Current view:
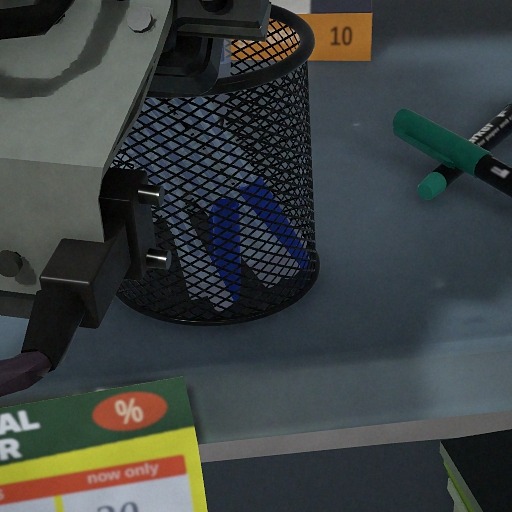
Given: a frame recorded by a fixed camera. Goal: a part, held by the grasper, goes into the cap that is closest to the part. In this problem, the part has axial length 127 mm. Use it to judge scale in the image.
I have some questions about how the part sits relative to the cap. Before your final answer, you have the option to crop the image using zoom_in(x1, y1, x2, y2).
zoom_in(140, 20, 370, 250)
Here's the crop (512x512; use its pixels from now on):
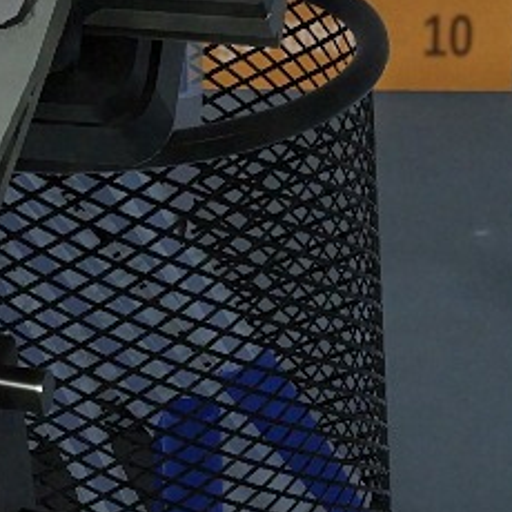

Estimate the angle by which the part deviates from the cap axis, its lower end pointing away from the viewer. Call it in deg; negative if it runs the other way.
-2
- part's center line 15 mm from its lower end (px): (180, 152)
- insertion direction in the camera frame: [0.02, 0.86, 0.51]
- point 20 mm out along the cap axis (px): (186, 295)
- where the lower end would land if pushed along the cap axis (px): (187, 393)

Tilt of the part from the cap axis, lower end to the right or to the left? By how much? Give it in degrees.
1° left
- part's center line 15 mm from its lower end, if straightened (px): (178, 153)
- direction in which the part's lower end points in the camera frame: [0.00, 0.87, 0.49]
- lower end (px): (181, 243)

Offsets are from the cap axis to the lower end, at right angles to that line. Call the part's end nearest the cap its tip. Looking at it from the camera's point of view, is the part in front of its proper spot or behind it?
behind

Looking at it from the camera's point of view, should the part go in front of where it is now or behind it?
front
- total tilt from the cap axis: 2°
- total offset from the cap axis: 5.4 mm
